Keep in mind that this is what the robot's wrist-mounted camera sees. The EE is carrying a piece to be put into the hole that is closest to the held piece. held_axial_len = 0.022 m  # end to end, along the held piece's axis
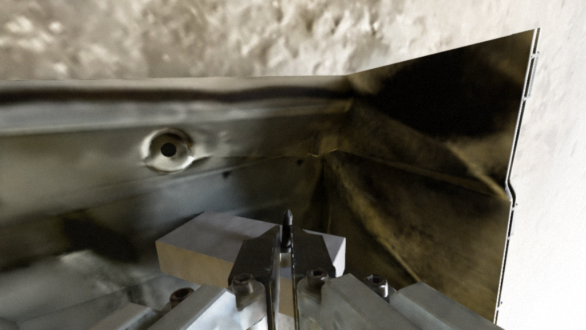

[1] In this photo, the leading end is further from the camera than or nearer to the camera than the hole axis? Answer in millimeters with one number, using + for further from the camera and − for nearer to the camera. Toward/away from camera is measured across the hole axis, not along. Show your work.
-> Leading end at (285, 249), hole at (285, 259)
Gap along the axis ≈ 1.2 mm
Pushed straight in, it lands at (285, 251)
Its miss has a component of 8.1 px further from the camera
Scale that way ≈ 1.22 px/mm
Offset = 8.1 / 1.22 = 6.6 mm
Answer: 6.6
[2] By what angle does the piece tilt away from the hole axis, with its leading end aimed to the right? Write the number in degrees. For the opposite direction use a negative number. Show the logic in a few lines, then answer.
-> Leading end at (285, 249)
20 mm back along its center line: (287, 213)
If it were straight, that would be at (283, 213)
The difference has a component of 4.0 px to the right
At about 2.06 px/mm, that's 4.0 / 2.06 = 1.9 mm
Its tail end leans asin(1.9 / 20) = 5° that way, so its leading end points to the left
Answer: -5
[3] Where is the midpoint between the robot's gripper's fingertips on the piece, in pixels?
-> (285, 229)
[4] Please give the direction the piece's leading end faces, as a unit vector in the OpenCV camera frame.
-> [-0.07, 0.96, 0.28]
